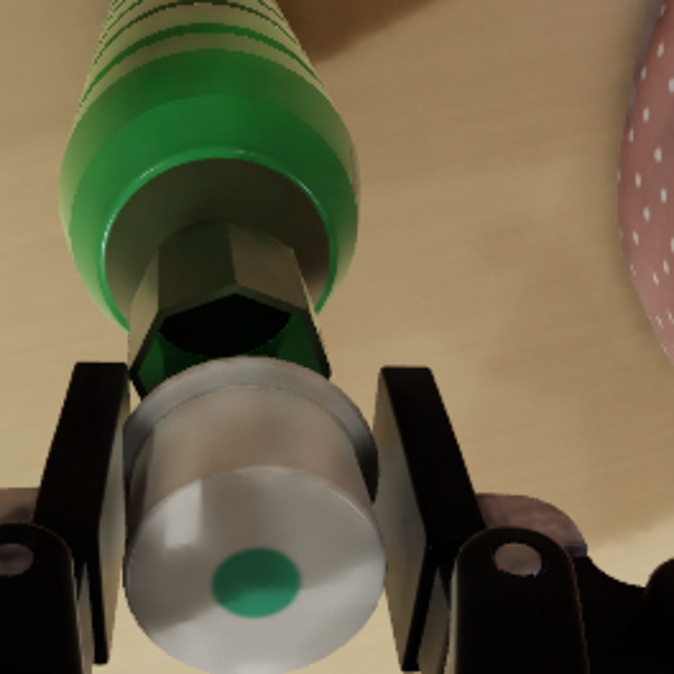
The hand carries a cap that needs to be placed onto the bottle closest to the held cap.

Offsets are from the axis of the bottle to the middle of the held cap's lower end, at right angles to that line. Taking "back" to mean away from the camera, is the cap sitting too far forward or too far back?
too far back
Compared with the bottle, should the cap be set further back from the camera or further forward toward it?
Further forward
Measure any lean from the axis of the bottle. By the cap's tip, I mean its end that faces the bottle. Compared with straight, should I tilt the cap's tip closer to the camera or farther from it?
Closer to the camera.
